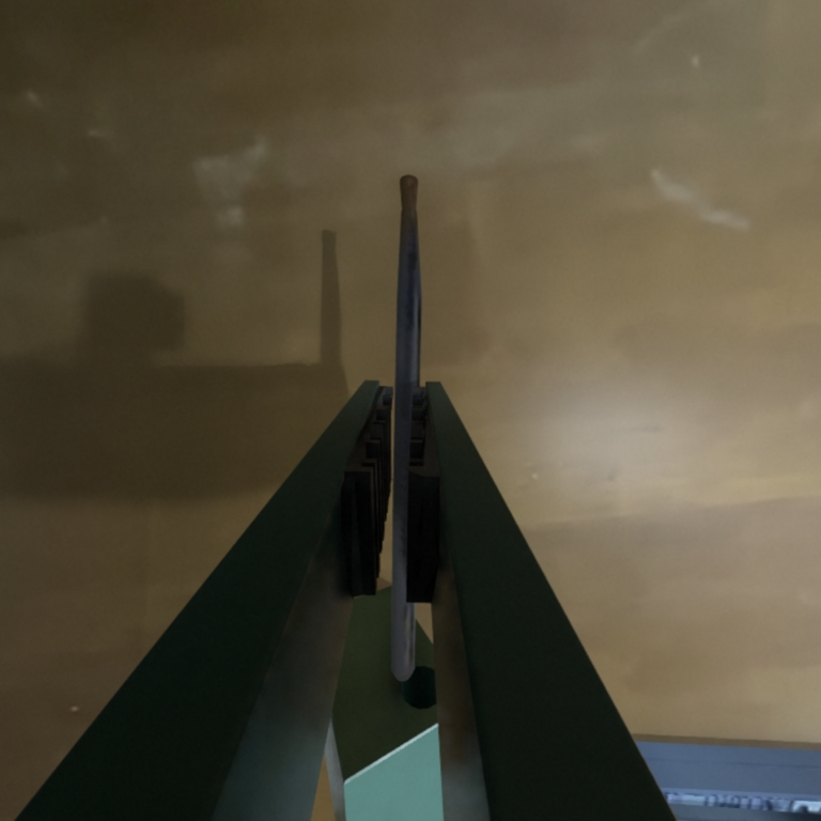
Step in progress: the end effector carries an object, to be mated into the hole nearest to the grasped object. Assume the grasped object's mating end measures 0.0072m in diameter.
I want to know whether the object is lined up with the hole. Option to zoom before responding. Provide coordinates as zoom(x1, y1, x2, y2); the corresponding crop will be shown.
zoom(290, 540, 500, 750)
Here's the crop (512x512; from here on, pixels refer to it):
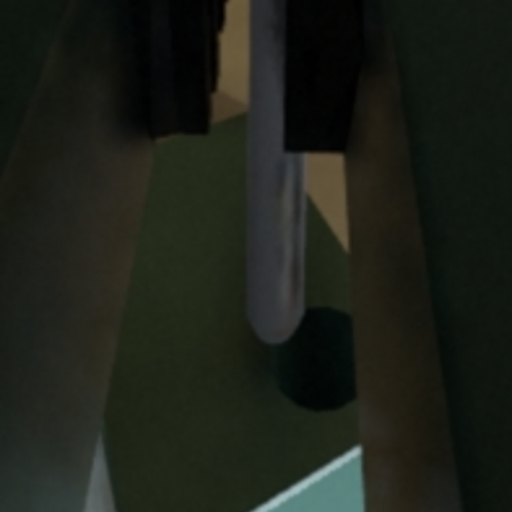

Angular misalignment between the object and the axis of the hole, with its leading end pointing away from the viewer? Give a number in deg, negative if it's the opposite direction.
0

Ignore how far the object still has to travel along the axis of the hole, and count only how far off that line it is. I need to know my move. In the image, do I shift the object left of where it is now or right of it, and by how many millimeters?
Right of it, 5.6 mm

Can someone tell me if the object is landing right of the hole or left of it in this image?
It's landing left of it.

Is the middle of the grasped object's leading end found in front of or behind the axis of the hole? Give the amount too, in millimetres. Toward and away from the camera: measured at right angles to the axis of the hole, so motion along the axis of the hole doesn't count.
behind, 2.7 mm

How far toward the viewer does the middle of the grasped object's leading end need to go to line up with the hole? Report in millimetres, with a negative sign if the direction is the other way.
2.7

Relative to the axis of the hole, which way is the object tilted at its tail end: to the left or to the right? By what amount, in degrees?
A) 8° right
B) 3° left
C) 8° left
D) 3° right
D
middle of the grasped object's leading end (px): x=274, y=323
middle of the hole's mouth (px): x=321, y=355
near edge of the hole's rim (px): x=326, y=412
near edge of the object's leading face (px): x=274, y=350
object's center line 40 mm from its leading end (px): x=278, y=17
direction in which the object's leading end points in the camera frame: [-0.01, 1.00, 0.07]
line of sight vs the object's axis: 44°
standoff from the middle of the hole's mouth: 1.8 mm
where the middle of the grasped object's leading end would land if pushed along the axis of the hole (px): x=275, y=337
